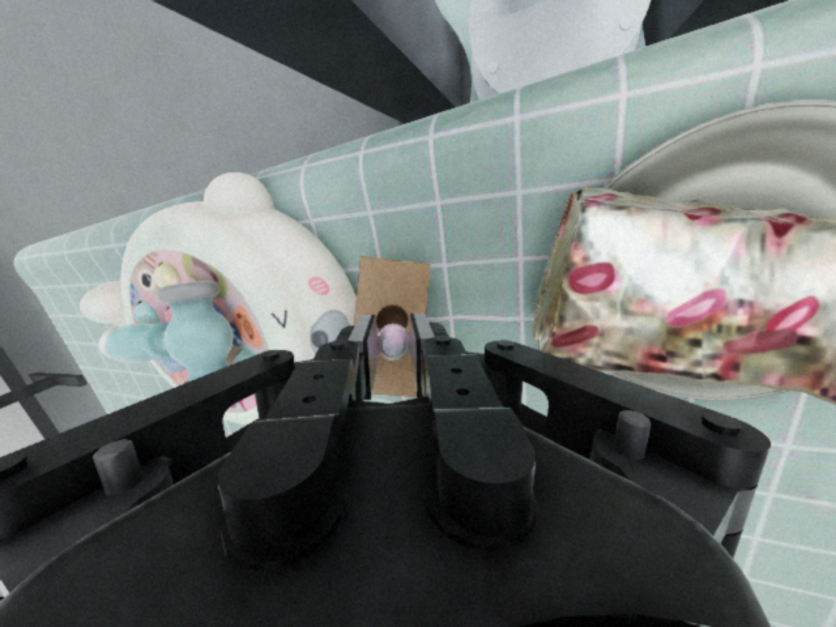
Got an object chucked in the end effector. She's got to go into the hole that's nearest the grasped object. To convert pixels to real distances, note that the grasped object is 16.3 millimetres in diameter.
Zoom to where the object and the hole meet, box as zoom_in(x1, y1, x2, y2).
zoom_in(320, 250, 460, 390)
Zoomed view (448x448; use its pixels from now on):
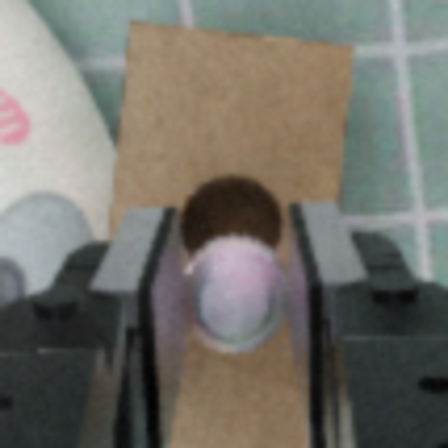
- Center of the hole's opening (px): (231, 230)
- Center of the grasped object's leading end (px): (235, 286)
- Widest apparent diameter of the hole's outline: 111 px
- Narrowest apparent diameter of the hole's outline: 109 px
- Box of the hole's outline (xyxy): [175, 175, 287, 285]
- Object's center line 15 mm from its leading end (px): (234, 296)

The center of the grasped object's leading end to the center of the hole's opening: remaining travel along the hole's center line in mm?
Hard to tell from nearly end-on: about 13 to 31 mm. A side view would settle it.
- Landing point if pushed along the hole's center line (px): (234, 276)

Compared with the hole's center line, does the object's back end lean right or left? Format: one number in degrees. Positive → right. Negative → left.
0

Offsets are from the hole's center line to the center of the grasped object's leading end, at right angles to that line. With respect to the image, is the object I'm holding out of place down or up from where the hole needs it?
down
